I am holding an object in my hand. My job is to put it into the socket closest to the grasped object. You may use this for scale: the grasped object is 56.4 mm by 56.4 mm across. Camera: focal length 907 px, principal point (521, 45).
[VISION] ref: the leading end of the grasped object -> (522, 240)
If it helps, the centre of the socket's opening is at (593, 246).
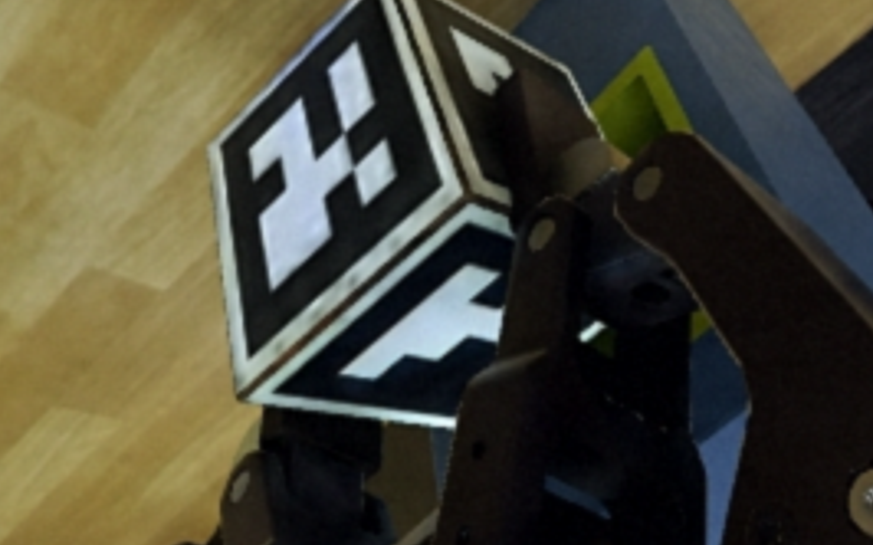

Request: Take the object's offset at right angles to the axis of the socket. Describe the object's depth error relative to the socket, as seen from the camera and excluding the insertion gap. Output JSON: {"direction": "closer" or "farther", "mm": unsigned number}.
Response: {"direction": "farther", "mm": 3.6}

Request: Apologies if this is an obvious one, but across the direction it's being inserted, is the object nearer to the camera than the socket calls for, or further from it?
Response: further

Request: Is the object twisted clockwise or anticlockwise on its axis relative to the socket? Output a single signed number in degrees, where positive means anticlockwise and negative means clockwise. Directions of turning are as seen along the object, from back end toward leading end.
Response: 0

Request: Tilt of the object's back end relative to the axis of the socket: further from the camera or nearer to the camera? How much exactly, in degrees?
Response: 12 degrees nearer
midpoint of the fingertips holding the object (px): (432, 194)
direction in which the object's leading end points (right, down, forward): [0.64, 0.37, 0.67]
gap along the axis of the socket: 16.0 mm
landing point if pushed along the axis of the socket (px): (577, 260)
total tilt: 12 degrees
